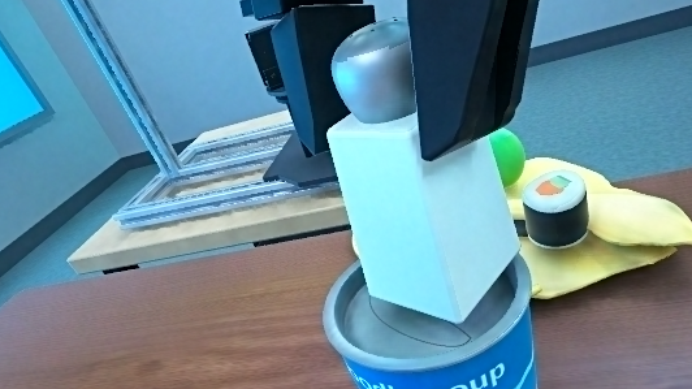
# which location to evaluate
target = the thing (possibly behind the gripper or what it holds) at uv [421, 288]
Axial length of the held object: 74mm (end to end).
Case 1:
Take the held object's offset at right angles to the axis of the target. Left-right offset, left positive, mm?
-8.3 mm

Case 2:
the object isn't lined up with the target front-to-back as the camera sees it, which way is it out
back, away from the camera
